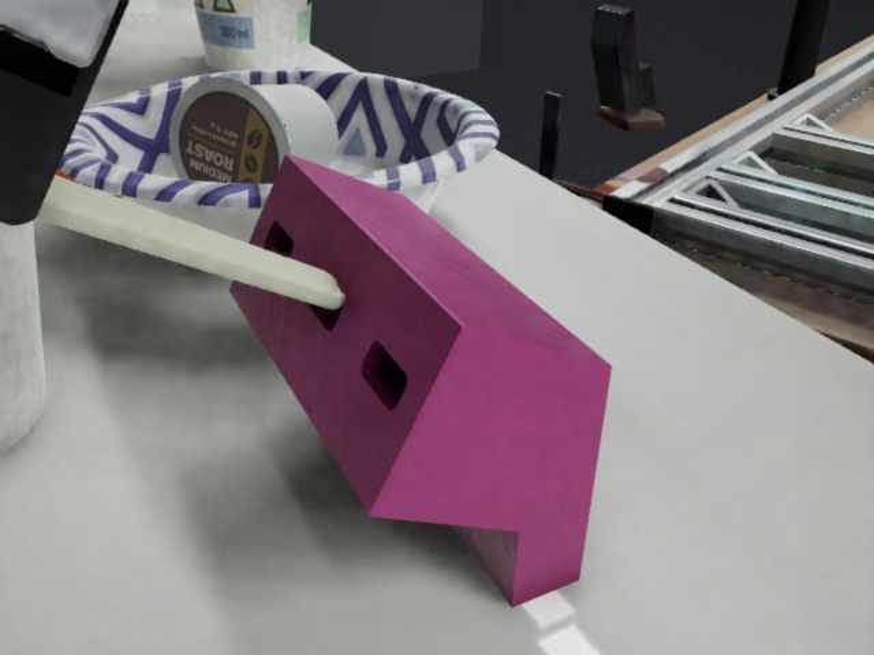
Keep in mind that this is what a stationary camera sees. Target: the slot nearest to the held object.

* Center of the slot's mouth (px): [324, 301]
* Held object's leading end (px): [338, 293]
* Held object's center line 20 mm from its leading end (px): [242, 261]
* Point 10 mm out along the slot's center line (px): [278, 289]
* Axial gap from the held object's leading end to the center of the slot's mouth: 0.3 mm
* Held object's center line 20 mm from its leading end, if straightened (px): [241, 267]
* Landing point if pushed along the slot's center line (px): [339, 293]
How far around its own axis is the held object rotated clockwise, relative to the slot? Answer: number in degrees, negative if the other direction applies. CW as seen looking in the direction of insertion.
5
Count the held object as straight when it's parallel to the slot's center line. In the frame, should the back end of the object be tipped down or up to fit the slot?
down
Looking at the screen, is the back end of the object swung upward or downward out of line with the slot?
upward
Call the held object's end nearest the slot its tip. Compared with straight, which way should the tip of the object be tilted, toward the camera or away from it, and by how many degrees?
Away from the camera, 2°
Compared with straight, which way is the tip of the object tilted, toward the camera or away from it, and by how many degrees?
Toward the camera, 2°
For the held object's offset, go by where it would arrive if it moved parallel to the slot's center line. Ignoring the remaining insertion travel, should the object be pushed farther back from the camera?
Yes.
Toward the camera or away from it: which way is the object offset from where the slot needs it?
Toward
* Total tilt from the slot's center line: 4°
